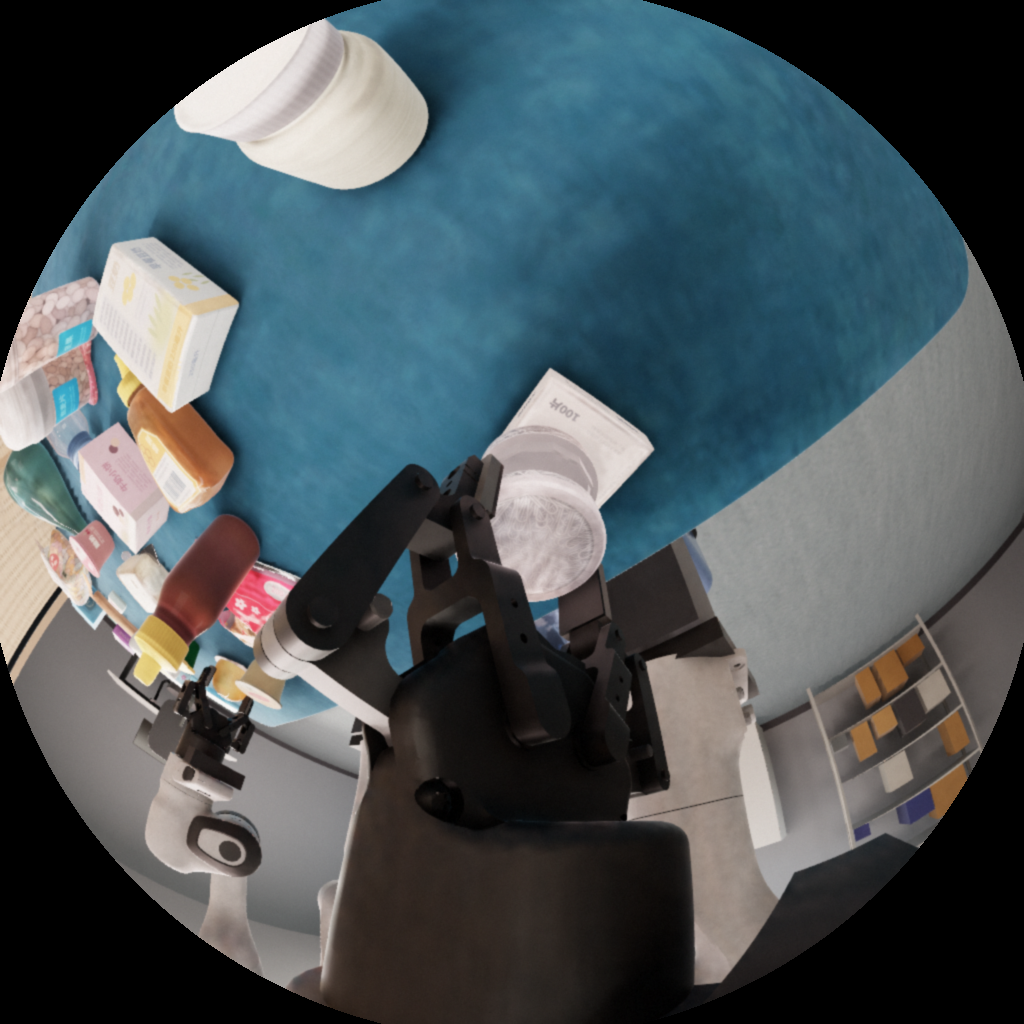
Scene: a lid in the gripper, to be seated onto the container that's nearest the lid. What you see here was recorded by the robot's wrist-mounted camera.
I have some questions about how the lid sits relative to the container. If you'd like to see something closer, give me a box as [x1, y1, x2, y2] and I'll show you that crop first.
[440, 380, 680, 620]
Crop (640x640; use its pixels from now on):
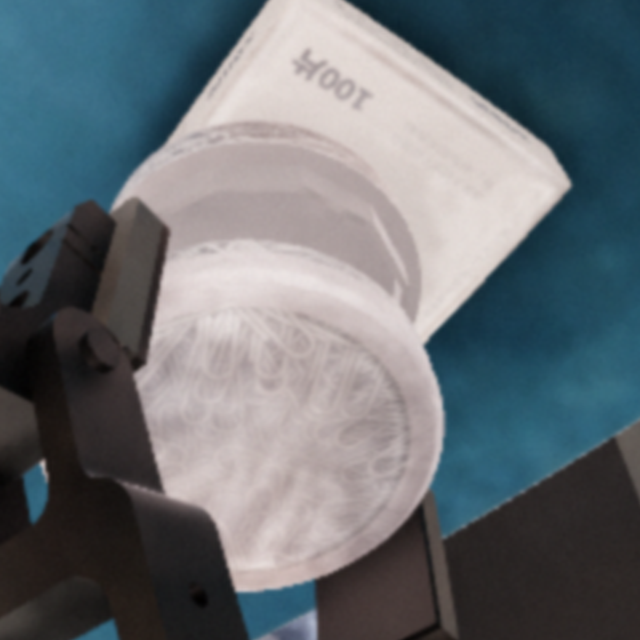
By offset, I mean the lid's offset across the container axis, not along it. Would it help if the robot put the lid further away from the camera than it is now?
No
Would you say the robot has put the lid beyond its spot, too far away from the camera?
Yes
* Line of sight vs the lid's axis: 36.2 deg
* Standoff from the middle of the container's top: 25.5 mm
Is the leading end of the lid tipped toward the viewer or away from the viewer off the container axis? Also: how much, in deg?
3.8 deg away
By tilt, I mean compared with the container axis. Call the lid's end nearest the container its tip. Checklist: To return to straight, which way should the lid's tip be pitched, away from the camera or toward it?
The tip should be pitched 3.8° toward the camera.
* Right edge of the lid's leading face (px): (431, 412)
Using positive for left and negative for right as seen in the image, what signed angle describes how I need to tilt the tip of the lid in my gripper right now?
-2.7°
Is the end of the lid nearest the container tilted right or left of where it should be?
left
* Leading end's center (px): (240, 416)
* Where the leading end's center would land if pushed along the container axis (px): (242, 325)
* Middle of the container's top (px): (256, 320)
